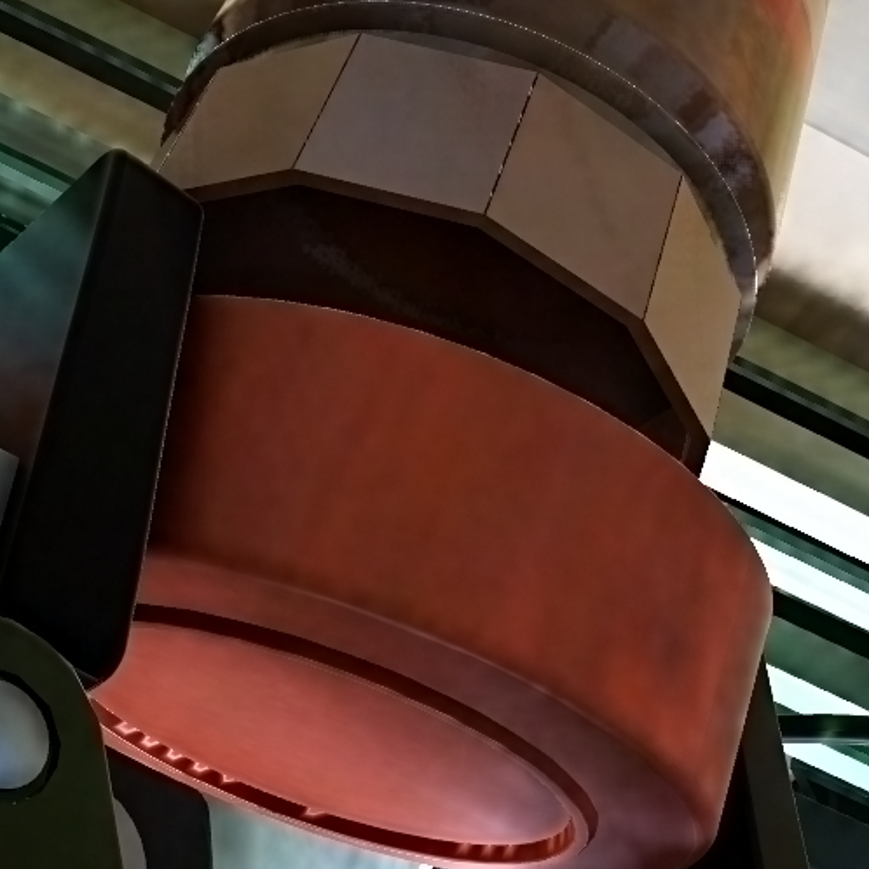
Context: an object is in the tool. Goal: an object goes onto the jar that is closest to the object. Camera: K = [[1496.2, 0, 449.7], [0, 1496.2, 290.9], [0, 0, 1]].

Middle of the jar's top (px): (384, 408)
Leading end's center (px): (391, 521)
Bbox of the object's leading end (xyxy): [34, 292, 772, 688]
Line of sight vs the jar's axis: 56.6 deg
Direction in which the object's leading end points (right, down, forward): [0.29, -0.79, 0.54]
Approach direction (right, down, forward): [0.28, -0.73, 0.62]
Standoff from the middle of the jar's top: 8 mm
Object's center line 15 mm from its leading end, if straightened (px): (324, 702)
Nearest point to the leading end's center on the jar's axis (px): (351, 494)
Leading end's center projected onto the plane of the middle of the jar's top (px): (422, 435)

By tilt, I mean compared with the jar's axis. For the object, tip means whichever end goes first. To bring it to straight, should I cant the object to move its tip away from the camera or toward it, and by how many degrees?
Tip away from the camera, 6.0°

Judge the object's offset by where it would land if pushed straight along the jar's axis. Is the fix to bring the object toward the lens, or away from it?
Toward the lens, 2 mm.
